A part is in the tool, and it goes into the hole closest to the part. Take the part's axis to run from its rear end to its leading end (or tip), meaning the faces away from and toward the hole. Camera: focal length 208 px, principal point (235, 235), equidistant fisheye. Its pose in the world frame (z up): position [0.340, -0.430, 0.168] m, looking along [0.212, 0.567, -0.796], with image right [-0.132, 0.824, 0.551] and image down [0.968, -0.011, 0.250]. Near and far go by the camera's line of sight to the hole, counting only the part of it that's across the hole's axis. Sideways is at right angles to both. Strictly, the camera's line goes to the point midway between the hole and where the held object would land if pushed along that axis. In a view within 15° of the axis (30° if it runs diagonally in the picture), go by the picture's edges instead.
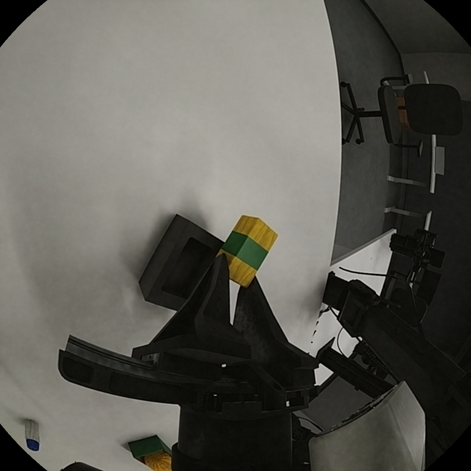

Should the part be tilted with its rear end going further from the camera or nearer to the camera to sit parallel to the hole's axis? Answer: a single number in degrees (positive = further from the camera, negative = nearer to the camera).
6
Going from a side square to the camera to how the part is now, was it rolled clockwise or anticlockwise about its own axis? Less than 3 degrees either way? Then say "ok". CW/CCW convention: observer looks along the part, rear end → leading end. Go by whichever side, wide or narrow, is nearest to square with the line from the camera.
clockwise
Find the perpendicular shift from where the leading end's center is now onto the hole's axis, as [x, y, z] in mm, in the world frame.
[20.3, -34.4, 0.0]
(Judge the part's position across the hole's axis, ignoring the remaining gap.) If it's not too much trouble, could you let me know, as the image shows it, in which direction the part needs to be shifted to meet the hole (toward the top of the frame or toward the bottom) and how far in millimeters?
Toward the bottom of the frame, 36.4 mm
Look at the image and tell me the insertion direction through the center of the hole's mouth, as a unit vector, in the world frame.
[0.00, 0.00, -1.00]
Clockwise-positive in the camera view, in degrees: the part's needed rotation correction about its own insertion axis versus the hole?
-3°
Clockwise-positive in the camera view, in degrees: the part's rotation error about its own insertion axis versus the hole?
3°
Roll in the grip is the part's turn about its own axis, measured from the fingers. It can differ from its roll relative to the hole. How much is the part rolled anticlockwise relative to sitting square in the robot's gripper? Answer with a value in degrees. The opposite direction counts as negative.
0
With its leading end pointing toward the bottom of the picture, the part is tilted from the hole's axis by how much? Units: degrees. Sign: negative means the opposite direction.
1
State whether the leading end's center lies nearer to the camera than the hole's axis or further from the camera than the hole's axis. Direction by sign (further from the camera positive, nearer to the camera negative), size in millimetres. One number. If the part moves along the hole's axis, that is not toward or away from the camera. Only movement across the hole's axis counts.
16.4
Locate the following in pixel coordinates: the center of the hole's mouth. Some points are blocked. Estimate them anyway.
(188, 270)
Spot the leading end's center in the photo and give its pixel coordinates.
(237, 247)
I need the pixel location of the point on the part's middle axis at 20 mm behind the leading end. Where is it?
(251, 253)
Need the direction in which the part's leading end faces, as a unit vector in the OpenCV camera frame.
[-0.50, -0.18, 0.85]
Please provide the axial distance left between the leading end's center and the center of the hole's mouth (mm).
11.1 mm
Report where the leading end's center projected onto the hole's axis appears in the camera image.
(194, 276)
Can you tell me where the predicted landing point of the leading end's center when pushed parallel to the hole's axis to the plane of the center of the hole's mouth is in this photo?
(229, 243)
